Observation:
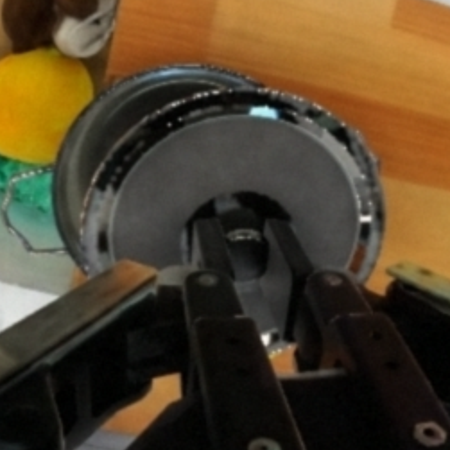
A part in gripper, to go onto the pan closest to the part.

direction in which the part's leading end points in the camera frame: [-0.05, -0.34, 0.94]
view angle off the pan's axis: 23°
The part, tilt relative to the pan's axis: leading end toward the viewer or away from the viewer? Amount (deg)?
toward, 2°
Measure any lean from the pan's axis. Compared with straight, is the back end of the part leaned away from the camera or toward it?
Away from the camera
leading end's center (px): (237, 239)
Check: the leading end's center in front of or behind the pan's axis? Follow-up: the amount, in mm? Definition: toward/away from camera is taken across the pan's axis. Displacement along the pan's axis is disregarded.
behind, 3.8 mm
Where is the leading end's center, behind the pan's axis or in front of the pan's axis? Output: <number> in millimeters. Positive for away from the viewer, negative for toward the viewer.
+3.8
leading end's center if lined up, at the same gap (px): (188, 233)
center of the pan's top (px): (188, 204)
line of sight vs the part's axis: 30°
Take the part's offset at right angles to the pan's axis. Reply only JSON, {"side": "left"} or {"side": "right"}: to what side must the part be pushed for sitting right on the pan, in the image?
{"side": "left"}
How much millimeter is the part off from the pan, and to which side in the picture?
15.3 mm to the right
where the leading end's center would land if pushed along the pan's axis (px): (232, 209)
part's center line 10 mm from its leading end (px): (241, 254)
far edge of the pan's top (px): (201, 319)
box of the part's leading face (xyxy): [82, 86, 382, 356]
